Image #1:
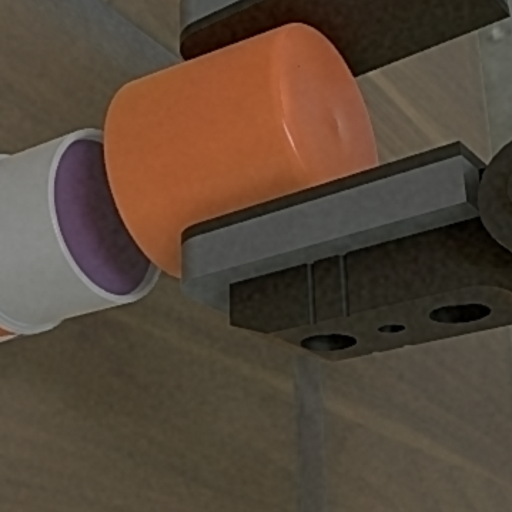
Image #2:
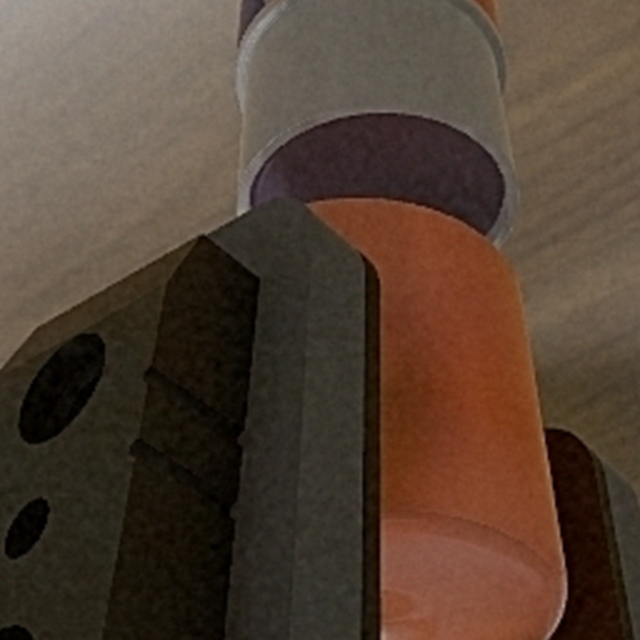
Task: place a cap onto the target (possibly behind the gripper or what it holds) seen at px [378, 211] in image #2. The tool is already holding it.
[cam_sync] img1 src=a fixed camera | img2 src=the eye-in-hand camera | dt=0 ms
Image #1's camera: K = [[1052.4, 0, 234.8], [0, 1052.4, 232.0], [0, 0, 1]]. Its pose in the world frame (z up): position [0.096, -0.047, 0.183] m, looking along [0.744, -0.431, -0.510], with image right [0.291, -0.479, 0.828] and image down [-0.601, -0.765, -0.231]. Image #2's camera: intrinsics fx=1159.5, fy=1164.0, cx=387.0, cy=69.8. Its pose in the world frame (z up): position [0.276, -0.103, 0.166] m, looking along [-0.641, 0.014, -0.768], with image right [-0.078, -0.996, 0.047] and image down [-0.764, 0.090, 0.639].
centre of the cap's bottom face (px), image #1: (168, 179)
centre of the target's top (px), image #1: (111, 214)
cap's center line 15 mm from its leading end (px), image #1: (265, 147)
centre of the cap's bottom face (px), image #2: (353, 319)
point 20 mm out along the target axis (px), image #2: (389, 408)
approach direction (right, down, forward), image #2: [-0.05, -0.64, 0.77]
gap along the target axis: 11.4 mm
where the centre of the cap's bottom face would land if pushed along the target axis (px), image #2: (350, 214)
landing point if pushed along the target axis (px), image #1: (101, 200)
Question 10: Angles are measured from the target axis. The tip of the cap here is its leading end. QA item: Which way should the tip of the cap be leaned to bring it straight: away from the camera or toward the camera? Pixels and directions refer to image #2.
The tip should be leaned 1.9° toward the camera.
